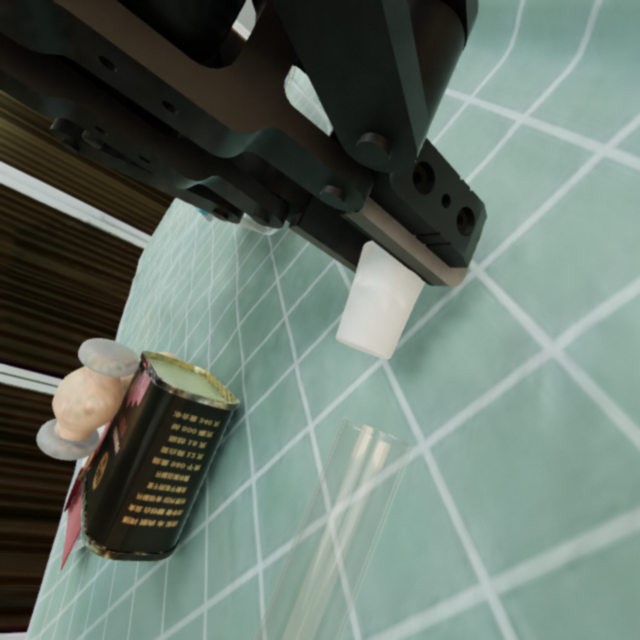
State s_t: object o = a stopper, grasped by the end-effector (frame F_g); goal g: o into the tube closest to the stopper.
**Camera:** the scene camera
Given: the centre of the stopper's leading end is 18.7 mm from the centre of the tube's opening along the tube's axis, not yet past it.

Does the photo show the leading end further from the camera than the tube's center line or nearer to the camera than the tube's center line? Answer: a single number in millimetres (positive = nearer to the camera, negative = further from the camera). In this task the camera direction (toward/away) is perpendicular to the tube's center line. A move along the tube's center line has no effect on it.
2

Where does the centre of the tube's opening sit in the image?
(377, 431)

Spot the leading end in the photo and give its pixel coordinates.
(361, 349)

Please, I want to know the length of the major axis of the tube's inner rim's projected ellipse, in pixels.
69

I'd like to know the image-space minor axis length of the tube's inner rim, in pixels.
8

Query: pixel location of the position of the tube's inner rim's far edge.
(377, 427)

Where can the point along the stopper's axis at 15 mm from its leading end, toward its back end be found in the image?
(381, 298)

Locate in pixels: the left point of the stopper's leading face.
(334, 339)

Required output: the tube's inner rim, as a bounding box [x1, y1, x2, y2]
[346, 417, 409, 447]

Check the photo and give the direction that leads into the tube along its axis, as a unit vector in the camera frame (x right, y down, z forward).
[-0.38, 0.92, -0.10]

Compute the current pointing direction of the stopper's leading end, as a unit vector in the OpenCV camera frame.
[-0.37, 0.92, -0.10]
